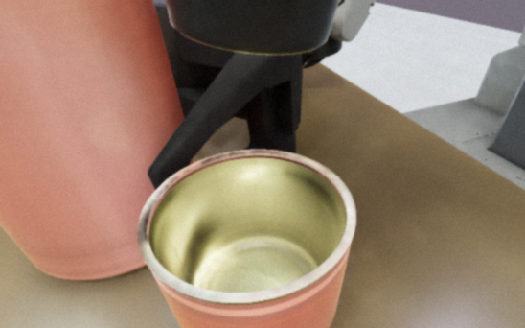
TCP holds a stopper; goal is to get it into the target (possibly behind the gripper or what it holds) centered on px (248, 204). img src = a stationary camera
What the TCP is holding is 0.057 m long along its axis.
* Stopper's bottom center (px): x=251, y=29
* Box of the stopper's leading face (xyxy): [170, 9, 327, 56]
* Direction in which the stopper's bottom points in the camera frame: [-0.12, 0.74, 0.67]
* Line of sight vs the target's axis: 48 degrees
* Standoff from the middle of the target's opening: 46.8 mm
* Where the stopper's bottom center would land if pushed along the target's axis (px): x=263, y=198
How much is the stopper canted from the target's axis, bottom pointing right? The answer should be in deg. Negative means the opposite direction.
-7
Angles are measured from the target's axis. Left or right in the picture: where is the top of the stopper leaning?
Right
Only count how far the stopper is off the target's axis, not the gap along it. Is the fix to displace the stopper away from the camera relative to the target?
No
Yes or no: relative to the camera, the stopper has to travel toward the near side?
Yes
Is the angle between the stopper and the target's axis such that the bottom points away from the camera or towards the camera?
Away
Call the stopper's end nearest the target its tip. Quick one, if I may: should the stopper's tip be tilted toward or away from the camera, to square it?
Toward
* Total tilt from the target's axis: 8 degrees
